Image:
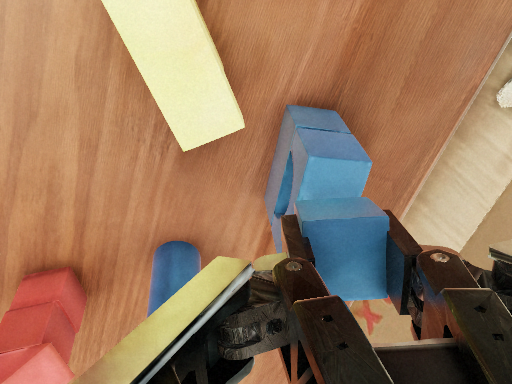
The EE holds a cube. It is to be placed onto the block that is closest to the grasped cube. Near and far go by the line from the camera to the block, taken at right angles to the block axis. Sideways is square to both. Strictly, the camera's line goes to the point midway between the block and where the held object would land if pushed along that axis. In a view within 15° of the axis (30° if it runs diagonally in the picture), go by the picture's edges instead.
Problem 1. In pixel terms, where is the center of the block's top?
[323, 217]
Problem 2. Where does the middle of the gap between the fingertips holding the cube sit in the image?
[334, 235]
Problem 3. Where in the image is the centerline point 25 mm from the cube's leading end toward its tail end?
[344, 256]
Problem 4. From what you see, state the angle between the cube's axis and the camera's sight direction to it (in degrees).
21°
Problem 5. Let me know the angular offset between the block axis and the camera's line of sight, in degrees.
39°
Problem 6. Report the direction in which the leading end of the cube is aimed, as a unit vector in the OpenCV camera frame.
[-0.02, -0.22, 0.98]
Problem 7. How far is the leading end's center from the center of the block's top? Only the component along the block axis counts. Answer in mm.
25.7 mm
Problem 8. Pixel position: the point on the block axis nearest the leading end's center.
[339, 253]
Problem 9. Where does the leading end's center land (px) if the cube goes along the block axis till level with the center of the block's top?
[315, 198]
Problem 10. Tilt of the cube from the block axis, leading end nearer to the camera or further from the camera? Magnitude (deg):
further, 21°
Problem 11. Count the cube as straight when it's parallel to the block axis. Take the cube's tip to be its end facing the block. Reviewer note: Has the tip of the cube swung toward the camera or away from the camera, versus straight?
The tip has swung 21° away from the camera.
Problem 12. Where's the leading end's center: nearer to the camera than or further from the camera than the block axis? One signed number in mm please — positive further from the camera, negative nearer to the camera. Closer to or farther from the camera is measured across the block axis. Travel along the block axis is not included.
-11.2
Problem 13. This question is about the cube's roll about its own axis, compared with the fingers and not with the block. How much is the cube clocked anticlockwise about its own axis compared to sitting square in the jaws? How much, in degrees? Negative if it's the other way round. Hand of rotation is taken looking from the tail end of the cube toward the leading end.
0
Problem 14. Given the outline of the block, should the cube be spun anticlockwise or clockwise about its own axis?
clockwise
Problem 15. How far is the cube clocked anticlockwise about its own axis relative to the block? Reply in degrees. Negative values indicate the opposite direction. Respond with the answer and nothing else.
12
